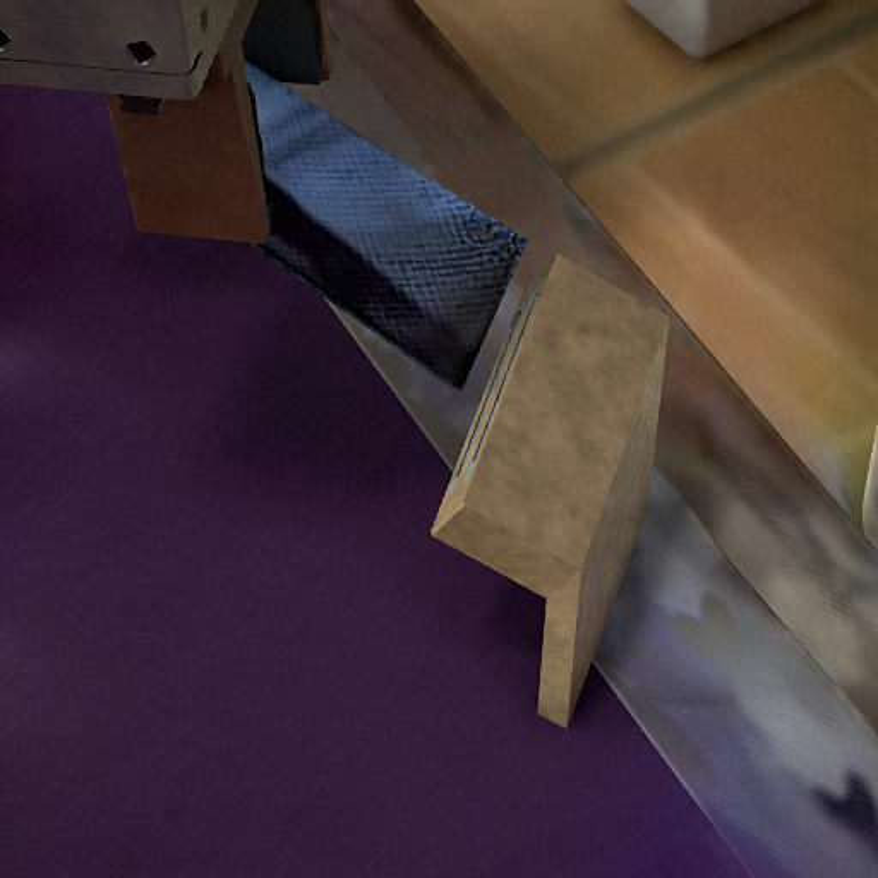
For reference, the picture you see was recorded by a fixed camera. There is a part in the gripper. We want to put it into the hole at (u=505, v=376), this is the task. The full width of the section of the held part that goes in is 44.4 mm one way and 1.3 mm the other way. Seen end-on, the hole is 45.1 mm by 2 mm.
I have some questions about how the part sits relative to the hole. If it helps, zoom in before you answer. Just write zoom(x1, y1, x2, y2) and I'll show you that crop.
zoom(210, 160, 640, 590)
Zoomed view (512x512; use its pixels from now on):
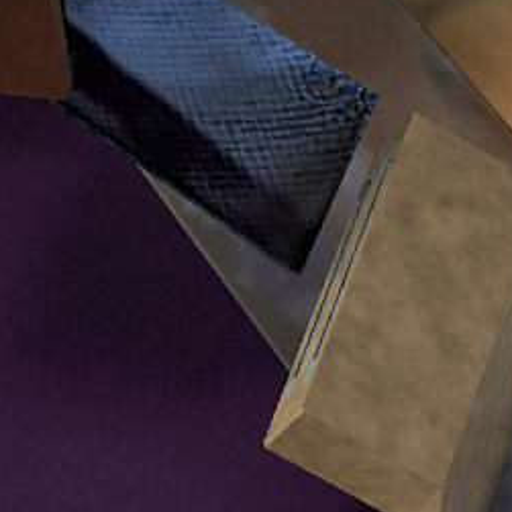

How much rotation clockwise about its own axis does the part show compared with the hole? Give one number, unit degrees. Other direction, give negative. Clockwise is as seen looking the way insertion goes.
-2

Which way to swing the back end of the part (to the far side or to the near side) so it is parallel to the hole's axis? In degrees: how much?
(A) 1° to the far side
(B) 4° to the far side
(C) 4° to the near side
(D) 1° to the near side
B

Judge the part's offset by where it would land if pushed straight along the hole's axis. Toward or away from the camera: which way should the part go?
Toward the camera

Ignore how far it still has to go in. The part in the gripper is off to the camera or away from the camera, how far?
Away from the camera, 21.3 mm.

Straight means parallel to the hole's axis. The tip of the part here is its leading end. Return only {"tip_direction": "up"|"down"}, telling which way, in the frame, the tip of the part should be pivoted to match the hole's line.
{"tip_direction": "up"}

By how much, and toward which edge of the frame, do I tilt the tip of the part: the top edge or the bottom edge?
4° toward the top edge

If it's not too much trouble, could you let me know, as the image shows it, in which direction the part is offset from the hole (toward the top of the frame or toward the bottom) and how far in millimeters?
Toward the top of the frame, 9.9 mm
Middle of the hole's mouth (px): (352, 258)
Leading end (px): (342, 187)
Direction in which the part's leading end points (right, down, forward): [0.81, 0.53, 0.27]
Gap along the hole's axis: 3.4 mm
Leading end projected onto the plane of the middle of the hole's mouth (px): (358, 196)
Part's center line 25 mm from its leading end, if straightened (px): (221, 118)
